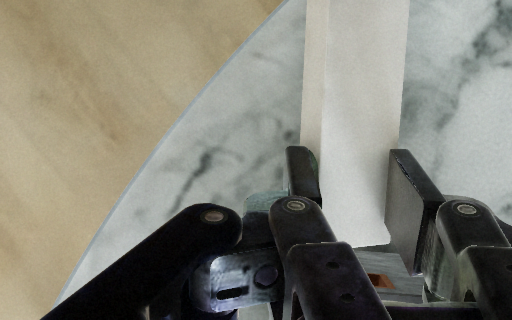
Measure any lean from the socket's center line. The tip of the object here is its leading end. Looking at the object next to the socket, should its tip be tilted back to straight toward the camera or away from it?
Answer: Its tip should be tilted back toward the camera.
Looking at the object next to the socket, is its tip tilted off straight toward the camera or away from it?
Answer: Its tip is tilted off away from the camera.
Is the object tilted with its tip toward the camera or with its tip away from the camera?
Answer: It's tilted 6° with its tip away from the camera.
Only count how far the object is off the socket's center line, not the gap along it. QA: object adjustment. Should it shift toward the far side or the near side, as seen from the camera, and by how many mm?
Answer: Far side, 7 mm
